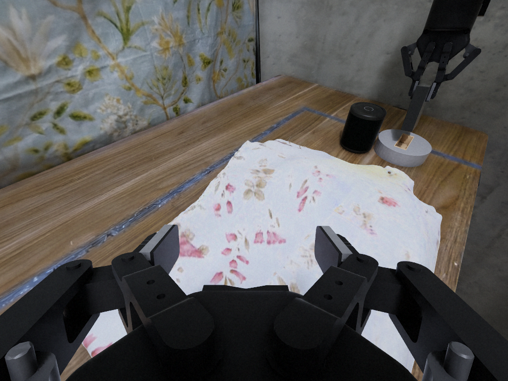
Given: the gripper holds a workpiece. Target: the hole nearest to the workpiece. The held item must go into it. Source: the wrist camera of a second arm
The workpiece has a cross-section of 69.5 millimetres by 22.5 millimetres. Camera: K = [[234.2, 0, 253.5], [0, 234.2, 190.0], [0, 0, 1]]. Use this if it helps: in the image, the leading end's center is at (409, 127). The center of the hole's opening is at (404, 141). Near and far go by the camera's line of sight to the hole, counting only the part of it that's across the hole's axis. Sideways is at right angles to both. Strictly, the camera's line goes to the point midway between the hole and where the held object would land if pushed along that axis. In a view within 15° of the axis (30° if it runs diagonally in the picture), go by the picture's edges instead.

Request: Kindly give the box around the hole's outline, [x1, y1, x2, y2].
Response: [395, 133, 413, 149]
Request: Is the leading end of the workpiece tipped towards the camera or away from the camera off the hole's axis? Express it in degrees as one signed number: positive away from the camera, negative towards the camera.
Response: -10
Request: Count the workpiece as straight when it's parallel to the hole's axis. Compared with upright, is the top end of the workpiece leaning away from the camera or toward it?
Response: away
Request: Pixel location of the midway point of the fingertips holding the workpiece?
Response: (421, 96)
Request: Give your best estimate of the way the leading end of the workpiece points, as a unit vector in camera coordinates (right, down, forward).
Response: [-0.03, 0.85, 0.53]
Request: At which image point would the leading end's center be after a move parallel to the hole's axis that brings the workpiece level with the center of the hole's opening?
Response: (401, 141)
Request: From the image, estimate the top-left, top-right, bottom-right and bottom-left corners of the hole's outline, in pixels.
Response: (403, 133), (413, 137), (405, 149), (395, 145)
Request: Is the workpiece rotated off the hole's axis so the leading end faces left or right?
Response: Right
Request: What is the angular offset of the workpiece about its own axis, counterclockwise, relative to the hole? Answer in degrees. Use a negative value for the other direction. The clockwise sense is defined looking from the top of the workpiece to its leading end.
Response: 0
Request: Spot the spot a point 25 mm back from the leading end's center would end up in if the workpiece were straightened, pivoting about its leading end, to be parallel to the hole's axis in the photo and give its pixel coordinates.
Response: (414, 117)
